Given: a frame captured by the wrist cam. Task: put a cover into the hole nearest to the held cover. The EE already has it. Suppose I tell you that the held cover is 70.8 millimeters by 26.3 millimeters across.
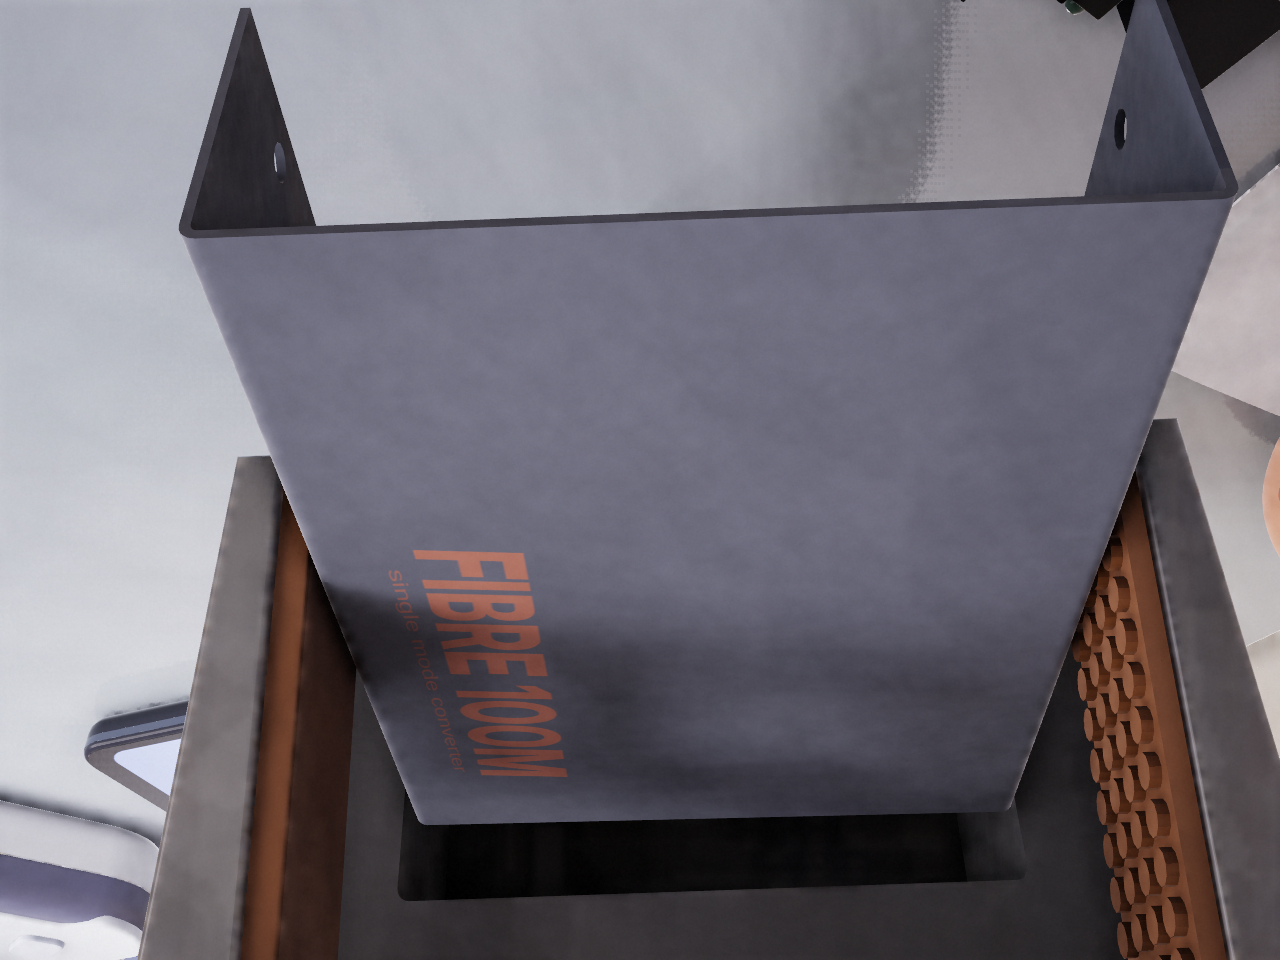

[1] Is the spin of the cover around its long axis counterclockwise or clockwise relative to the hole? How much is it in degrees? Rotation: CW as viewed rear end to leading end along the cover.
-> 1.1° clockwise
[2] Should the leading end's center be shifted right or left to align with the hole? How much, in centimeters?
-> 0.0 cm
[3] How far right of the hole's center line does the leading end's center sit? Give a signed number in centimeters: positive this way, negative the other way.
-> 0.0
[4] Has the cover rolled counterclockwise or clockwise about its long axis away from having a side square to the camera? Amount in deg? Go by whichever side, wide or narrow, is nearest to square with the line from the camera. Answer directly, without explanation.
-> 0.9° counterclockwise
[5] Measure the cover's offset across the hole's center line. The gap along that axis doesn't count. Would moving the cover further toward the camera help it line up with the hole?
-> Yes
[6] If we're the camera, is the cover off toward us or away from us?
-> away from us
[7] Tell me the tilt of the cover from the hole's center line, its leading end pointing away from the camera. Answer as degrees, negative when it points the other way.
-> -1.4
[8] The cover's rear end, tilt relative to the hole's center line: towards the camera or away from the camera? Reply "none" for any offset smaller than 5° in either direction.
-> none
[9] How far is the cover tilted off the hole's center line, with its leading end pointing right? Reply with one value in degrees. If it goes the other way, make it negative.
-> +0.9
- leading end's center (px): (708, 719)
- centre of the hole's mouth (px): (705, 770)
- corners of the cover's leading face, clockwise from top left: (434, 636), (980, 620), (1013, 811), (416, 825)
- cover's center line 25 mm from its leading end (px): (706, 611)
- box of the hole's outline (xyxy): [396, 651, 1029, 901]
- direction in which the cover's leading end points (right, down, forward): [0.05, 0.61, 0.79]
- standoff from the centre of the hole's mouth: 0.5 cm
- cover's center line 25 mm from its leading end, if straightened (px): (710, 616)
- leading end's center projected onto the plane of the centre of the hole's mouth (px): (708, 737)
